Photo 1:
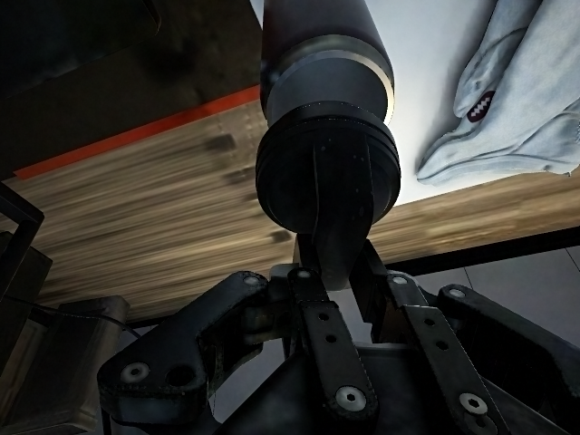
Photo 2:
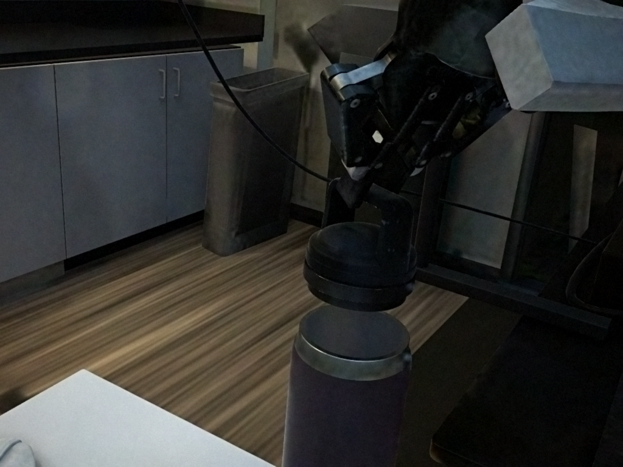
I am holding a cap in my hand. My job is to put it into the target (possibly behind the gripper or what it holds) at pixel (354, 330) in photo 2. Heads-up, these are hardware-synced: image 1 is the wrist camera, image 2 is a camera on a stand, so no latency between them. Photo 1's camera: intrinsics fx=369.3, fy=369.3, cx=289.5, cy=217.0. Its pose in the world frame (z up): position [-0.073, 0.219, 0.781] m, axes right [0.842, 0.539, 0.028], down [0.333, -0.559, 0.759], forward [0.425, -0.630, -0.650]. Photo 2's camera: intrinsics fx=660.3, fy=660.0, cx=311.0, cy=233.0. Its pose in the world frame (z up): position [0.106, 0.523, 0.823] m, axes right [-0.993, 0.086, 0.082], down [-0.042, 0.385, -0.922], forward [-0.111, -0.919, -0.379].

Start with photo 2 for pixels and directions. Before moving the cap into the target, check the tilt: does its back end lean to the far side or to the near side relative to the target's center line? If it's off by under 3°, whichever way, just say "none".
none
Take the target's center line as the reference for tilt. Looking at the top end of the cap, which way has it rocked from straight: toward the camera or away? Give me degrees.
Away from the camera, 2°
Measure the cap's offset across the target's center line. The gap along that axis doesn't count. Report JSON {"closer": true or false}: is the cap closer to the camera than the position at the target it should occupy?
{"closer": false}
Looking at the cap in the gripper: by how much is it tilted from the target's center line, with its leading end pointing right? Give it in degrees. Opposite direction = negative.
-1
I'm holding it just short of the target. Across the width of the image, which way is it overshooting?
To the left.
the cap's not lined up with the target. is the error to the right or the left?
to the left
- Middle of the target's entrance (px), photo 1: [329, 113]
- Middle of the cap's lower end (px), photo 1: [324, 153]
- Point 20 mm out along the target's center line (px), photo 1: [332, 134]
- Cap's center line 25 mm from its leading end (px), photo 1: [327, 184]
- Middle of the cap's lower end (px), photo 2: [356, 288]
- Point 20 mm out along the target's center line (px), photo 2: [357, 305]
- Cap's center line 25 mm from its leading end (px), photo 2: [361, 255]
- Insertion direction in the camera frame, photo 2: [-0.08, 0.92, 0.38]
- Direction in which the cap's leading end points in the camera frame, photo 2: [-0.10, 0.93, 0.34]
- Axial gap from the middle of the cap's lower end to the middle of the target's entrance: 28.1 mm
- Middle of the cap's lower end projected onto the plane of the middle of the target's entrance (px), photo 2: [352, 323]
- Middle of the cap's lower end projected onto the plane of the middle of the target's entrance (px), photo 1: [320, 124]
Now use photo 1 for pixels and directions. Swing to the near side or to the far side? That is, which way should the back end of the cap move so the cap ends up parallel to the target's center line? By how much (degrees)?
1° to the near side
